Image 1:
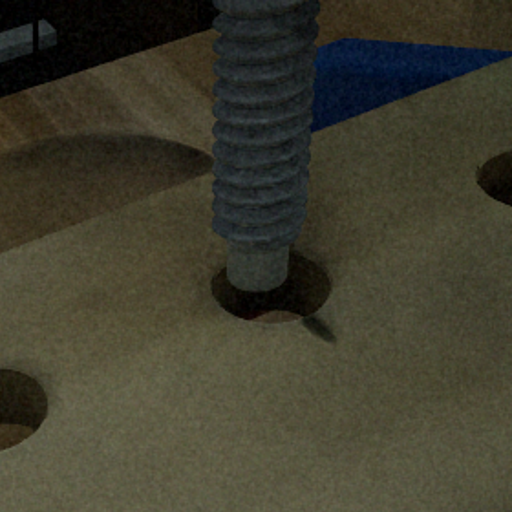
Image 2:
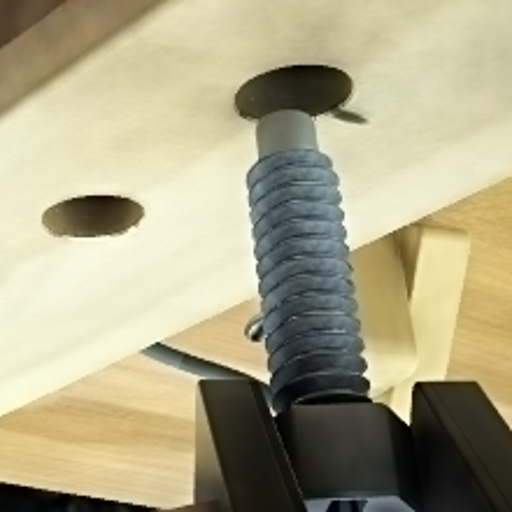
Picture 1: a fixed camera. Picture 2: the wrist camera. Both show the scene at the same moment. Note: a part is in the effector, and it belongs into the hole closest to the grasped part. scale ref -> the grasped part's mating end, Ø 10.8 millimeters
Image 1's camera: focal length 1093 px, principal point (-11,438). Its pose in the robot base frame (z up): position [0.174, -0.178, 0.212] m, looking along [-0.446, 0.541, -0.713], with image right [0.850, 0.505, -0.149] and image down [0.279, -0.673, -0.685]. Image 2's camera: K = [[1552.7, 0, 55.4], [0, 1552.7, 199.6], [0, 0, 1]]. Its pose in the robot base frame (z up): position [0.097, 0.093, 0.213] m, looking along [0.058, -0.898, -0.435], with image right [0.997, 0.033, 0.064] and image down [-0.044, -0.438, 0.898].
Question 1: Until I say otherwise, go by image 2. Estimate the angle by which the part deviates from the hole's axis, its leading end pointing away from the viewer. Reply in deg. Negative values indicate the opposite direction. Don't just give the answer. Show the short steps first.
If it were straight, the part would be seen about 62° from end-on
It's seen about 57° from end-on
Its tail end leans 62 - 57 = 5° toward the viewer, so its leading end points away from the viewer
Final answer: 5
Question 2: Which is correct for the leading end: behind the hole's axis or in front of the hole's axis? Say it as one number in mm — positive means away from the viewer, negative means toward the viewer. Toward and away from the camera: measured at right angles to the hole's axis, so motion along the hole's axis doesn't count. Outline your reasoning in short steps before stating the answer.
Image 2: leading end at (284,124), hole at (293,95)
Image 1: leading end at (256,277), hole at (271,284)
Let g be the gap along the axis, d the offset away from image 2's camera, and s the offset to the right in image 2
s ≈ -1.6 mm
In image 2 it looks 3.3 mm out along the axis: 0.88 g + 0.48 d = 3.3
In image 1 it looks 0.8 mm out along the axis: 0.78 g - 0.63 d - 0.06 s = 0.8
Solving: g = 2.6 mm, d = 2.1 mm
Final answer: 2.1
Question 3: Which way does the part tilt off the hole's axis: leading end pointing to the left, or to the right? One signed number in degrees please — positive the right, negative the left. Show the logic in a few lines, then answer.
Leading end at (284,124)
30 mm back along its center line: (314,344)
If it were straight, that would be at (318,354)
The difference has a component of 2.4 px to the left
At about 8.9 px/mm, that's 2.4 / 8.9 = 0.3 mm
Its tail end leans asin(0.3 / 30) = 1° that way, so its leading end points to the right
Final answer: 1
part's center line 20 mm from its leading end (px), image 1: (261,127)
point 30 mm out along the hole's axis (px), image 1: (281,65)
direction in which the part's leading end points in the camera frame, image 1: [0.13, 0.75, 0.64]
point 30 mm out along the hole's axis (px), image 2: (328,324)
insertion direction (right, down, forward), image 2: [-0.06, -0.90, 0.44]
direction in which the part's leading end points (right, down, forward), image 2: [-0.03, -0.85, 0.52]
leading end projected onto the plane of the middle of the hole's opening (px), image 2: (281,105)
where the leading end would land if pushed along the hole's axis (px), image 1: (256,294)
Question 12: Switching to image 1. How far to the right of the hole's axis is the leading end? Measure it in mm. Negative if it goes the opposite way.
-1.8
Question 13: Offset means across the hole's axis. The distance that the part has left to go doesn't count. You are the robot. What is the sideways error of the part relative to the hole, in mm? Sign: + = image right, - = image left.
-1.8 mm
